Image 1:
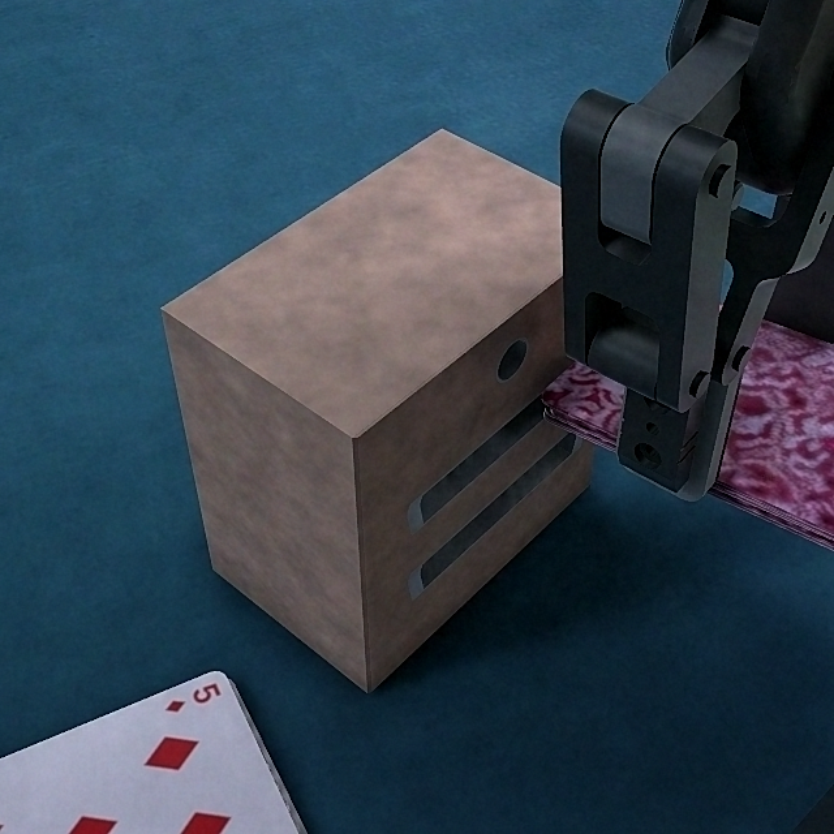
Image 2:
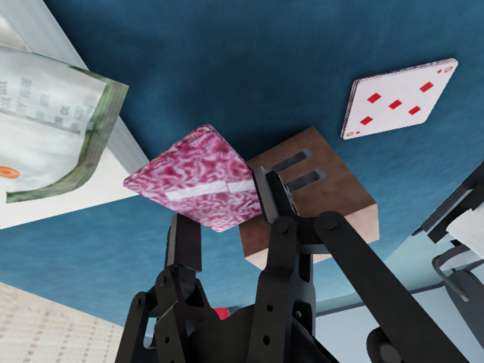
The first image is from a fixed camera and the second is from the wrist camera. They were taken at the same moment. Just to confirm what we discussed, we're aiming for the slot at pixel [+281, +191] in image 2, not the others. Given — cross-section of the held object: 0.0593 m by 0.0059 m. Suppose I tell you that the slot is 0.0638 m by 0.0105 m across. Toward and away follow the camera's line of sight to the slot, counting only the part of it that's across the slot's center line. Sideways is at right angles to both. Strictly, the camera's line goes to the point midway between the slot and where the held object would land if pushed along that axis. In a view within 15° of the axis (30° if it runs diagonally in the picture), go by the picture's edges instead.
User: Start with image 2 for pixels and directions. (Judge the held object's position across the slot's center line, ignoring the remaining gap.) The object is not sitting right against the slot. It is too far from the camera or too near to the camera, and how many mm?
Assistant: Too near to the camera, by 1 mm.

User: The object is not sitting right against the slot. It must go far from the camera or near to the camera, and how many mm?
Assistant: Far from the camera, by 1 mm.

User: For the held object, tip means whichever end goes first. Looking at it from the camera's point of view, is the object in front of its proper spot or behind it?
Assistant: front

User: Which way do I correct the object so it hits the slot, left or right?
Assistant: right

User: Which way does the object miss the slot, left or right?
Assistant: left

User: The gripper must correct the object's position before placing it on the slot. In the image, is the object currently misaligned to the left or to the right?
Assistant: To the left

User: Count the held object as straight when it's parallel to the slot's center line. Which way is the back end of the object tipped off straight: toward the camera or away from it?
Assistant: The back end is tipped toward the camera.

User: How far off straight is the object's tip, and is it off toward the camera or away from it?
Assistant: 5.0°, away from the camera

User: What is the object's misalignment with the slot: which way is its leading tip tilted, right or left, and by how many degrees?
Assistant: Right, 5.0 degrees

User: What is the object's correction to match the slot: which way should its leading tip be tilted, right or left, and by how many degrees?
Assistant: Left, 5.0 degrees
